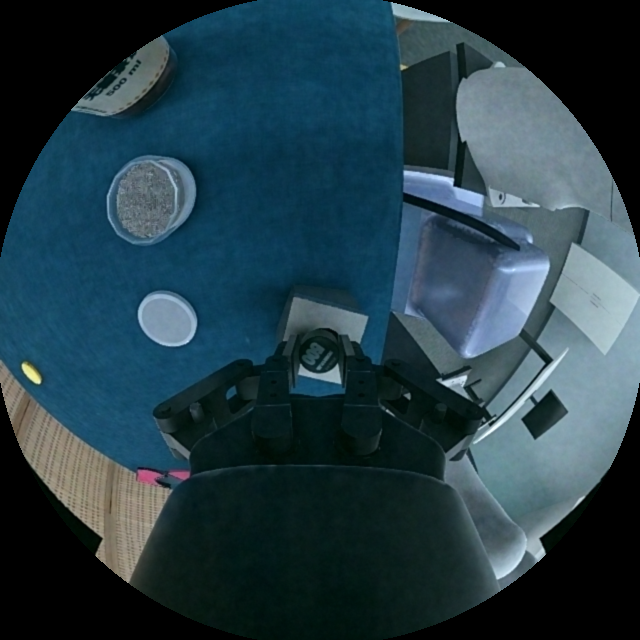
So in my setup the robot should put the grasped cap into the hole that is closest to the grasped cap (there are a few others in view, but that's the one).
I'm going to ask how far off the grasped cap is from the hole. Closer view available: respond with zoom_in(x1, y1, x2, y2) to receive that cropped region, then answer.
zoom_in(260, 290, 360, 390)
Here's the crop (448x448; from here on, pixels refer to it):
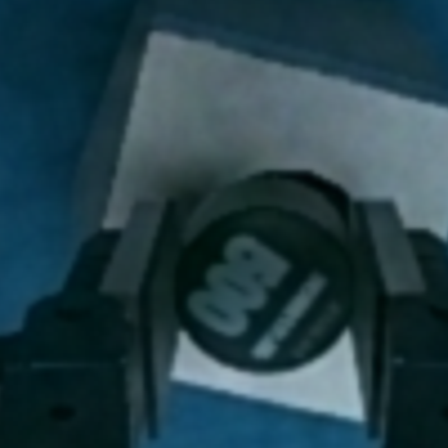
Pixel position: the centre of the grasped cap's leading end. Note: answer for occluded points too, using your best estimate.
[265, 256]
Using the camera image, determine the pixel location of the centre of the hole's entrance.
[285, 252]
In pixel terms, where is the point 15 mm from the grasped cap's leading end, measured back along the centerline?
[264, 295]
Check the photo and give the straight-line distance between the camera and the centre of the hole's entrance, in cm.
16.8 cm
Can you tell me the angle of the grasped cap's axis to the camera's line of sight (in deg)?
23°
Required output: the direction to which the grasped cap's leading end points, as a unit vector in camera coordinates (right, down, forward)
[0.00, -0.28, 0.96]
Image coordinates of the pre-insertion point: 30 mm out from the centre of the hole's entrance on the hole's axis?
[295, 323]
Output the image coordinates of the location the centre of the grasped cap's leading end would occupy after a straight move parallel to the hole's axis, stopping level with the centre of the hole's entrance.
[265, 251]
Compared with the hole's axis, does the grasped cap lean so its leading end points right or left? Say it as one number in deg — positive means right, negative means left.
2
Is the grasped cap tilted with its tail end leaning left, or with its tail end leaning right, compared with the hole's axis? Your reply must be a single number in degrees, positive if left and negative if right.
2
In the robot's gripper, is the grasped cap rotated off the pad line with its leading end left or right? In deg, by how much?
0°
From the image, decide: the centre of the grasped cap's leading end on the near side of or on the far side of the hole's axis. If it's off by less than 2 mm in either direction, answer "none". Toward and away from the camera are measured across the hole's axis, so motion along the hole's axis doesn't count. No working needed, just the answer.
none
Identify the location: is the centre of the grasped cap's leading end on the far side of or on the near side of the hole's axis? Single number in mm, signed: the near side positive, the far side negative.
0.6
